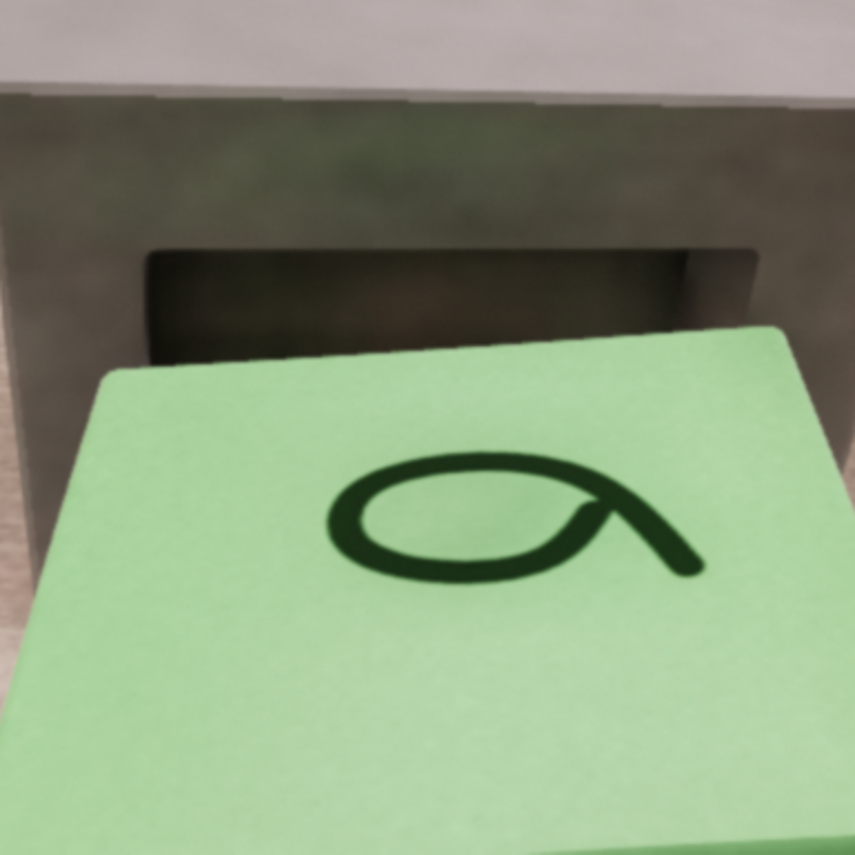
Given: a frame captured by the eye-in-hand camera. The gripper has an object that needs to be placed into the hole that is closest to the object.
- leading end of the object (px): (460, 596)
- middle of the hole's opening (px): (439, 484)
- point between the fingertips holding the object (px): (473, 801)
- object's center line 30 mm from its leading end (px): (469, 793)
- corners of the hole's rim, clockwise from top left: (134, 249), (763, 248), (666, 660), (157, 691)
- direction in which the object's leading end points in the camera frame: [-0.06, -0.53, 0.85]
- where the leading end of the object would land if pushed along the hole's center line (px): (429, 442)
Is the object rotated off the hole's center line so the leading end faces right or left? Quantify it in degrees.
right, 6°
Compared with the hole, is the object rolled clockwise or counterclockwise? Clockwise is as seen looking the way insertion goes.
counterclockwise
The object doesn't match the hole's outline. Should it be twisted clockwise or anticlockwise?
clockwise
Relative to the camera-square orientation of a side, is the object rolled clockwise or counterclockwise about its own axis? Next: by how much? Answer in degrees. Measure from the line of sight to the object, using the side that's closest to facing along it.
counterclockwise, 1°
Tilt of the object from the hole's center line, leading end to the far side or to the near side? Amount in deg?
far side, 6°
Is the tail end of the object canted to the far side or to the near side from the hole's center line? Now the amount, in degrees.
near side, 6°
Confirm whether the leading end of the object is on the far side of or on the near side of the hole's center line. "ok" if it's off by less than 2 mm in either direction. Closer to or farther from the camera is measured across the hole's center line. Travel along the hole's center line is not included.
near side
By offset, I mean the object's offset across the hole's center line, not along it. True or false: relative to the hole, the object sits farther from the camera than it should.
False
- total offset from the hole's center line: 7.6 mm
